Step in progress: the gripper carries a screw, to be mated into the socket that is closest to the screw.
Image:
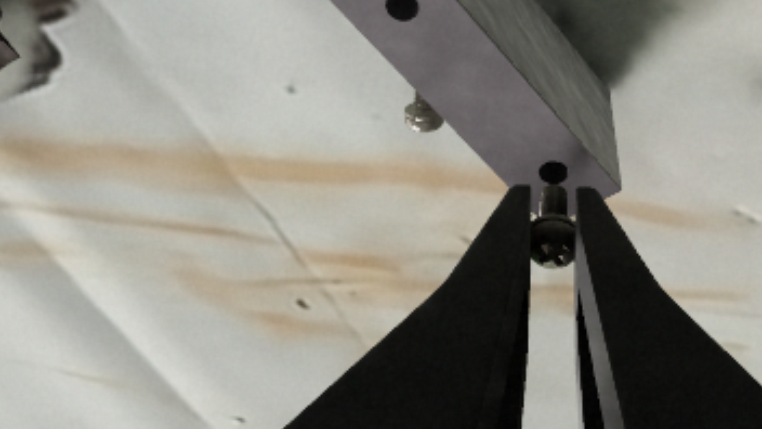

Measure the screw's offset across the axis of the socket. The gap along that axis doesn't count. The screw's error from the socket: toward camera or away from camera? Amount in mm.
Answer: Away from camera, 1.8 mm.
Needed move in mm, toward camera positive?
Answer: 1.8 mm
